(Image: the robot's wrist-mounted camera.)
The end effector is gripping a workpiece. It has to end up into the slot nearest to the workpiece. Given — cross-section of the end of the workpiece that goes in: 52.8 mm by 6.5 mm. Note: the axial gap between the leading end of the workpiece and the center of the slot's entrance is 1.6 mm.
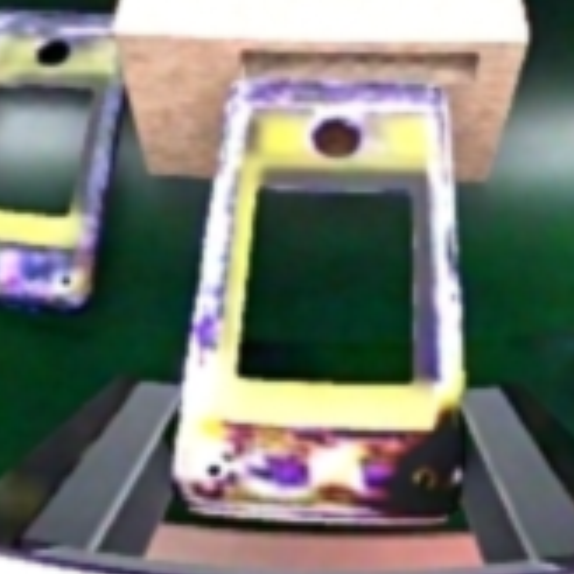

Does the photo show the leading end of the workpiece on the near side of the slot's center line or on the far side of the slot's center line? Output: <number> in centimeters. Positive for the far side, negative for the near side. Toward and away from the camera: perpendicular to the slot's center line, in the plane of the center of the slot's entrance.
0.52

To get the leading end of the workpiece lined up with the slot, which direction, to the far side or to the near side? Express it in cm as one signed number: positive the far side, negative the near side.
-0.52
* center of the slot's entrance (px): (358, 68)
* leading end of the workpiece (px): (338, 86)
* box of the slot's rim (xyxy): [238, 49, 480, 82]
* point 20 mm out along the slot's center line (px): (359, 135)
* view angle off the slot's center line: 51°
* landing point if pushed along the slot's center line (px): (338, 81)
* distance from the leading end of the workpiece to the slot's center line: 0.72 cm
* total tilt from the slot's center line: 2°
